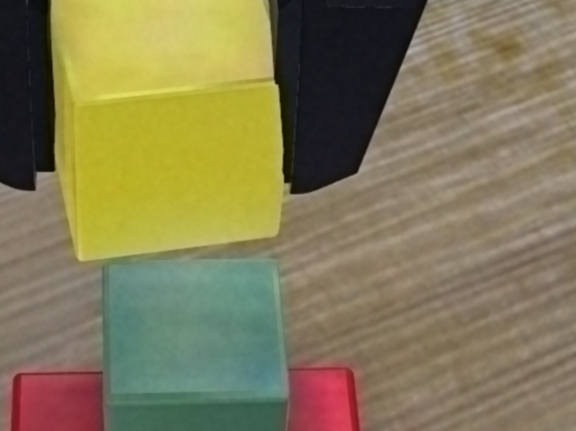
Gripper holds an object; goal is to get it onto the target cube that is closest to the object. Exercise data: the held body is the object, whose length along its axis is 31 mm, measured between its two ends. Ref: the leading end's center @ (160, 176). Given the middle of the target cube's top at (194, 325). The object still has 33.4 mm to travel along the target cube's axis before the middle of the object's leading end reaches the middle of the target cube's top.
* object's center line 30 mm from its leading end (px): (164, 19)
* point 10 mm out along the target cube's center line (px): (194, 285)
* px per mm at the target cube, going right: 6.3
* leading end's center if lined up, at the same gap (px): (197, 181)
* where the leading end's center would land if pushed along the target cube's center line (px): (160, 321)
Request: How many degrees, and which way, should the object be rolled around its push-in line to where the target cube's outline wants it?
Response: 9.2° clockwise.
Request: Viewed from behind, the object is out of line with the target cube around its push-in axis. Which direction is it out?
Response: Counterclockwise
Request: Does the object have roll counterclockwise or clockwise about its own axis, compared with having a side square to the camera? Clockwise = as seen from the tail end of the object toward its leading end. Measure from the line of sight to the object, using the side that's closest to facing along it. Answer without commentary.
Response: counterclockwise
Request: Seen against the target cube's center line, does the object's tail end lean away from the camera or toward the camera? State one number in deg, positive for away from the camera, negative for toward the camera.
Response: 0.2
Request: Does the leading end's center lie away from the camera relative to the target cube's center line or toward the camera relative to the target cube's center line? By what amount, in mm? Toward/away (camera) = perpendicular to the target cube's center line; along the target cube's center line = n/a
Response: away, 0.9 mm
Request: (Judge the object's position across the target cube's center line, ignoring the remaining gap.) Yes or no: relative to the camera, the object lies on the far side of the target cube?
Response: Yes
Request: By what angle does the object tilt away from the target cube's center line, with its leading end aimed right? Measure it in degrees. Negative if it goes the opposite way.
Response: -1.0
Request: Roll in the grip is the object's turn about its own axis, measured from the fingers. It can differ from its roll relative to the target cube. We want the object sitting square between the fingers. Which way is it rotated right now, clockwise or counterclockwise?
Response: Right now it's rotated counterclockwise, by 10.1°.
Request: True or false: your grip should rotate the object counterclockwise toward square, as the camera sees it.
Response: False
